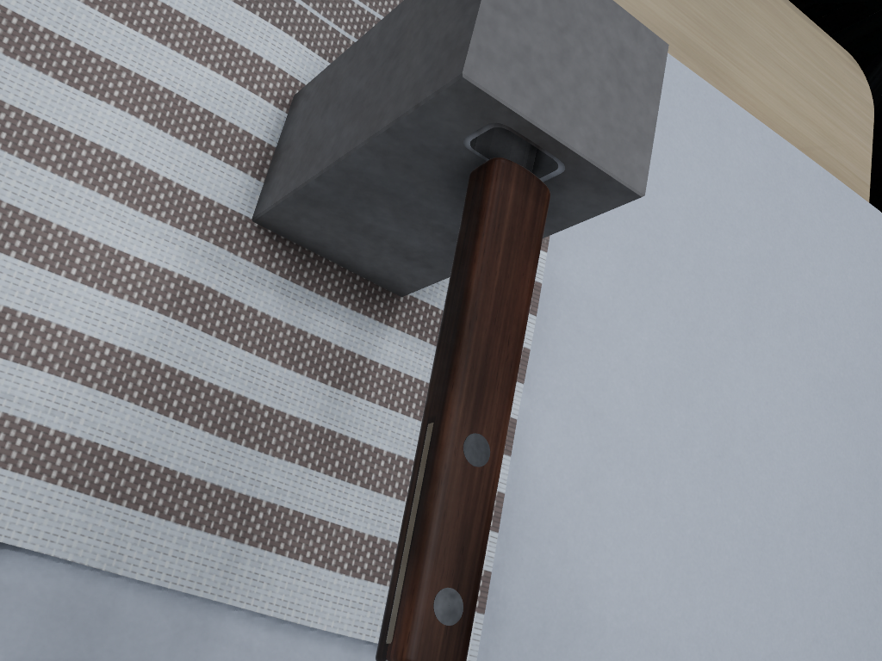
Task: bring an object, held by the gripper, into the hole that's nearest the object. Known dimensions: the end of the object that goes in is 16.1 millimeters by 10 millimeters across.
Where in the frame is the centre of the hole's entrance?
[514, 155]
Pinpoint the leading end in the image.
[512, 175]
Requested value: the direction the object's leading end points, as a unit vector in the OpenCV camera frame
[0.19, -0.88, 0.45]
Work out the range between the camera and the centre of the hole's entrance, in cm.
19.7 cm
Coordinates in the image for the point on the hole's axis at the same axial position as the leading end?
[511, 168]
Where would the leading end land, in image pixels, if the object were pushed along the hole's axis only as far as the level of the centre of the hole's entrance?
[515, 162]
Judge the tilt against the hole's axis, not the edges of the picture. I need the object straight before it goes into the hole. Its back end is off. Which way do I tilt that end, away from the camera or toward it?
Away from the camera.
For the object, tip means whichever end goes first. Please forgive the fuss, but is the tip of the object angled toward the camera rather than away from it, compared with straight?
No
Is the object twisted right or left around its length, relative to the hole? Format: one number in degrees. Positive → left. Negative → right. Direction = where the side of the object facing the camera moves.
+0.3
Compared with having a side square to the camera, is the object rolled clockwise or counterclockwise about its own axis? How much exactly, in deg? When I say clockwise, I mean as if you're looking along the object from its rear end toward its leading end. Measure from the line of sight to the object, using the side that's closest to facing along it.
clockwise, 34.1 degrees
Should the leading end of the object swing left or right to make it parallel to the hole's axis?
right
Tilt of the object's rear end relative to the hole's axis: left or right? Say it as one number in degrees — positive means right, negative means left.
+1.5
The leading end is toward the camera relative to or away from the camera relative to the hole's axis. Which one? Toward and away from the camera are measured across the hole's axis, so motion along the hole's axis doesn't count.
away
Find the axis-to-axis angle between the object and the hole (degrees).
4.2 degrees
